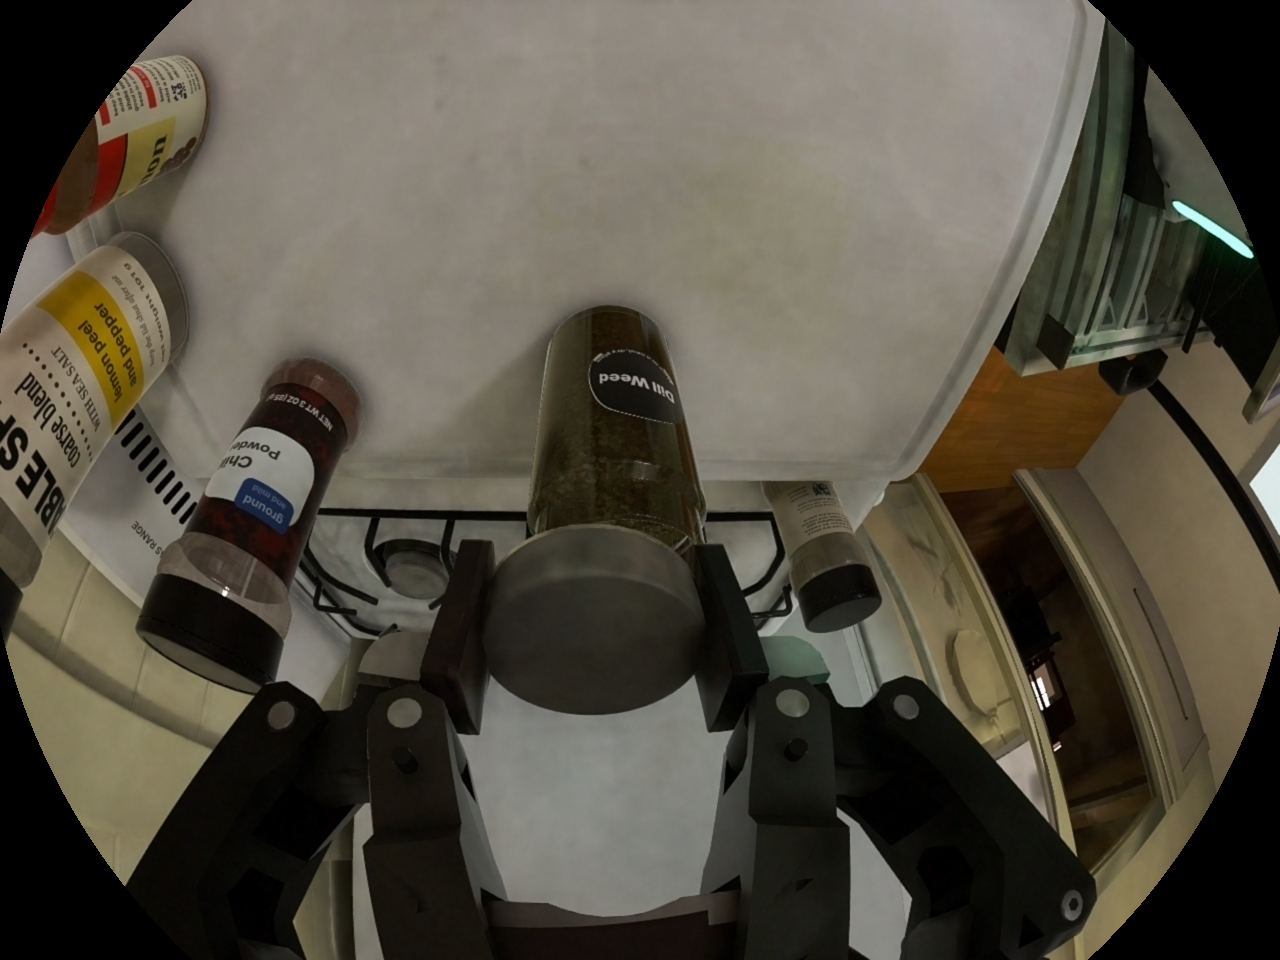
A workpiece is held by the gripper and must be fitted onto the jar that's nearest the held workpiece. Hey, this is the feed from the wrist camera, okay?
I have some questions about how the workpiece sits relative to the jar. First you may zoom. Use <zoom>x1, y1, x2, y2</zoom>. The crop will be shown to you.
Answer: <zoom>420, 420, 810, 810</zoom>
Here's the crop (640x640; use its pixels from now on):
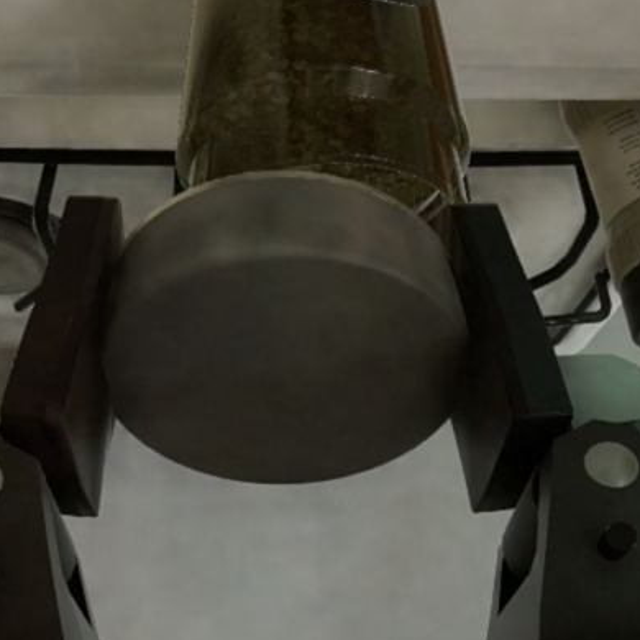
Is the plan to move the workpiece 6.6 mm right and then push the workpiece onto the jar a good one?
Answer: Not yet. Swing the workpiece's tail end 18 degrees farther from the camera, pivoting on its leading end. Then make that move, and push it straight on.
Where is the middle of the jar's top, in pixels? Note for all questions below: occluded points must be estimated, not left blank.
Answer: (328, 242)
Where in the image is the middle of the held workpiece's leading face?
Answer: (282, 310)
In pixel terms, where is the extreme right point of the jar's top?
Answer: (469, 235)
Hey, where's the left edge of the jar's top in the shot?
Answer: (185, 247)
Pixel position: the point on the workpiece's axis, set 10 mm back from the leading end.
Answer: (284, 369)
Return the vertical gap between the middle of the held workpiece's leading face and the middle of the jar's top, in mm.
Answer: 10.1 mm
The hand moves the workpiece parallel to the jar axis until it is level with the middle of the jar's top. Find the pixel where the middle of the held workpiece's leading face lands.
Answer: (280, 244)
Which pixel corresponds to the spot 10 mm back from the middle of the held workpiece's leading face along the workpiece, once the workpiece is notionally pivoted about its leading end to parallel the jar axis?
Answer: (285, 382)
